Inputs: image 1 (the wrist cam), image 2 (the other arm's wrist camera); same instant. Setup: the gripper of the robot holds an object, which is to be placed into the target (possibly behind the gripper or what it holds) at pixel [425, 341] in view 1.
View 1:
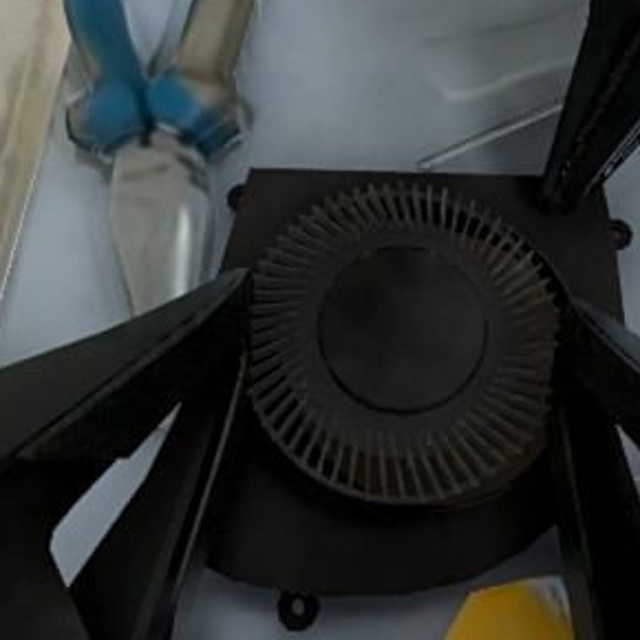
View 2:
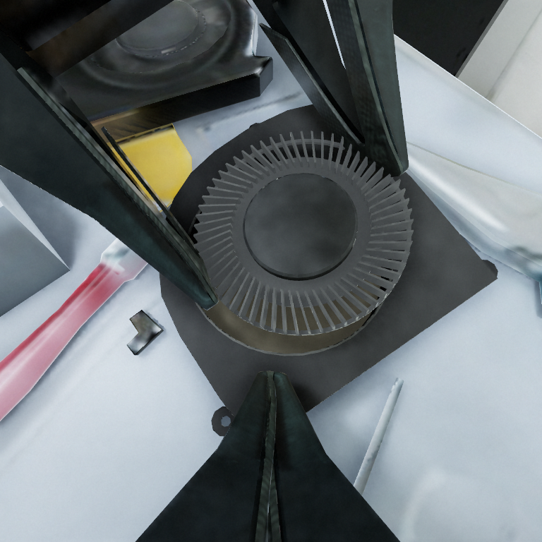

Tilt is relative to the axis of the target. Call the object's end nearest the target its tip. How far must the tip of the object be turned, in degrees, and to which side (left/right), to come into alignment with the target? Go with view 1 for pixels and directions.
8 degrees, right
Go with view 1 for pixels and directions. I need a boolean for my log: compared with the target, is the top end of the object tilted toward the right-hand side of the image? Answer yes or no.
yes
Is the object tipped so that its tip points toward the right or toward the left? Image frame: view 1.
Its tip points toward the left.
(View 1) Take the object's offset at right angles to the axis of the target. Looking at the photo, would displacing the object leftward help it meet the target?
No
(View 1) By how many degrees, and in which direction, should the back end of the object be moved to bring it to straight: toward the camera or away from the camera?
4°, away from the camera
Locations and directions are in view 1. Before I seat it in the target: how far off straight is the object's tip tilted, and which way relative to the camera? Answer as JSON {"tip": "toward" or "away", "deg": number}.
{"tip": "away", "deg": 4}
